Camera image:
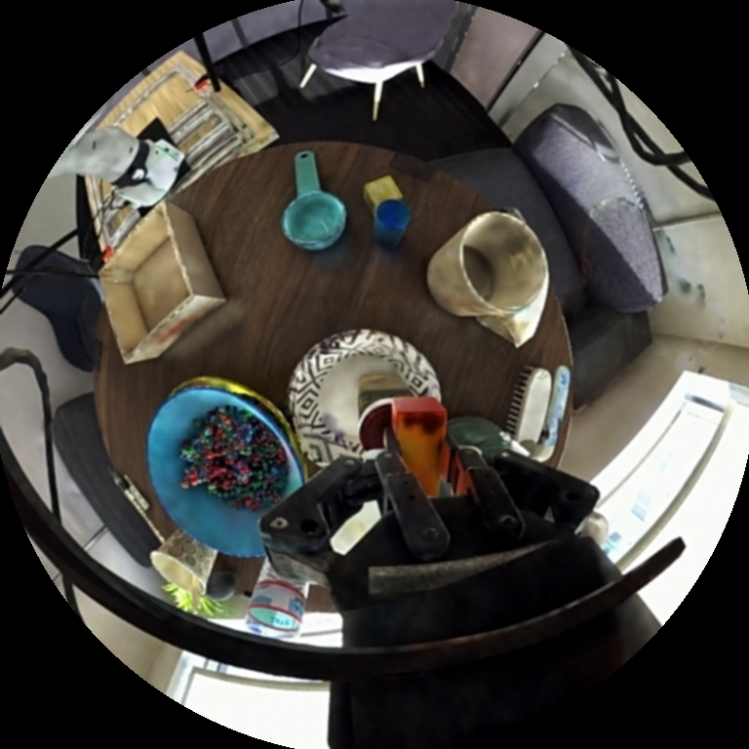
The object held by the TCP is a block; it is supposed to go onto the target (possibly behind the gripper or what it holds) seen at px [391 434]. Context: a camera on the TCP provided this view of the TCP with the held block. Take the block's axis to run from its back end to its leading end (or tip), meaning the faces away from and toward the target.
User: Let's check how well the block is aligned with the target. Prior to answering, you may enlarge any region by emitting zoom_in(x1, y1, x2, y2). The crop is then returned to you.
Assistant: zoom_in(330, 340, 510, 520)
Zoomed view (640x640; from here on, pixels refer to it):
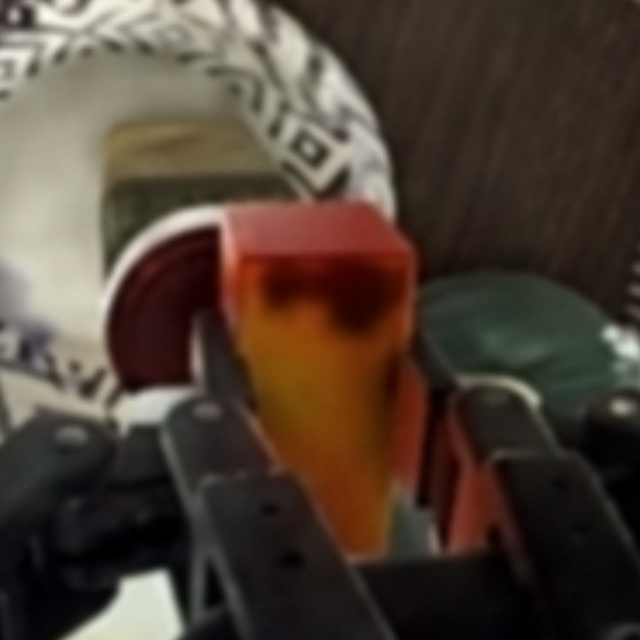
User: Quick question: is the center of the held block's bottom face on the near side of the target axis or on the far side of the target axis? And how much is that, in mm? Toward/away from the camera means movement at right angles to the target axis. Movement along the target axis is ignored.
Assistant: Far side, 7.6 mm
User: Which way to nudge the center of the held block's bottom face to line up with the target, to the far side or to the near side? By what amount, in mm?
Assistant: Near side, 7.6 mm
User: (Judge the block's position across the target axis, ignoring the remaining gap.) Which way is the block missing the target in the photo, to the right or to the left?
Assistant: It's missing it to the right.
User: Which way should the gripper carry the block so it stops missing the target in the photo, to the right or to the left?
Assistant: It should carry it to the left.
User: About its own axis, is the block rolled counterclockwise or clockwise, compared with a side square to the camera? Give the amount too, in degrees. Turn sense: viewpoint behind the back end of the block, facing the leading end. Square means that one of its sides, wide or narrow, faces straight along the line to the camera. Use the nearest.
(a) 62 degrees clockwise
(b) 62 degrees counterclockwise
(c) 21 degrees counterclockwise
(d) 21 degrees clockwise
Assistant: d
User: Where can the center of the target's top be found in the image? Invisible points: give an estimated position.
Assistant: (219, 334)
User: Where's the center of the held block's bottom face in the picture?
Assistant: (292, 349)
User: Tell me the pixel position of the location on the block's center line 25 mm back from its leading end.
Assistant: (315, 411)
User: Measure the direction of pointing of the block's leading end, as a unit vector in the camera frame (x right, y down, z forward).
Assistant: [-0.02, -0.20, 0.98]
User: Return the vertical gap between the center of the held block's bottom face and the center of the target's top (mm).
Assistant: 1.3 mm
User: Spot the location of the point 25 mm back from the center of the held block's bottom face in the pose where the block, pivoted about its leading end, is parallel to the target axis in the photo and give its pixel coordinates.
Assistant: (319, 410)
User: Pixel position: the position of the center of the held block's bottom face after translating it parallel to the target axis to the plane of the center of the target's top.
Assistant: (291, 346)
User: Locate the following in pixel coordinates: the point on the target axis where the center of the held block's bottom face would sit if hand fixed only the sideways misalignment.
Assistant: (220, 336)
